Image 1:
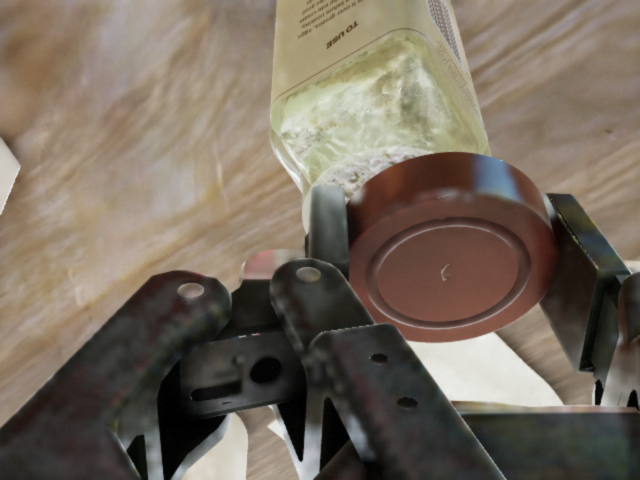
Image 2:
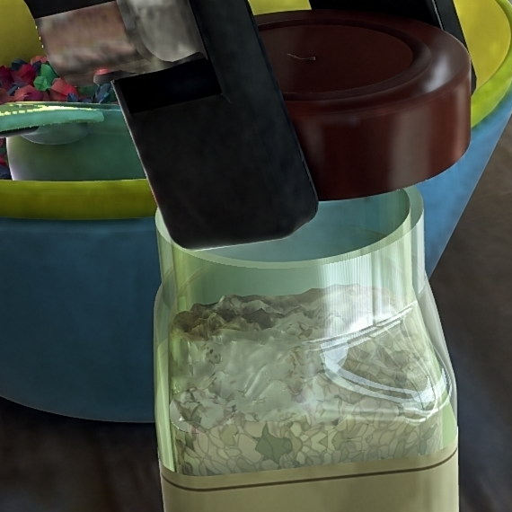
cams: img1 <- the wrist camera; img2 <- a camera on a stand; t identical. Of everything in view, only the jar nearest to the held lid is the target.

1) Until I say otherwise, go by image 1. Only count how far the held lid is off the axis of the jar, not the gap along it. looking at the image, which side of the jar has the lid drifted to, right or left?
right
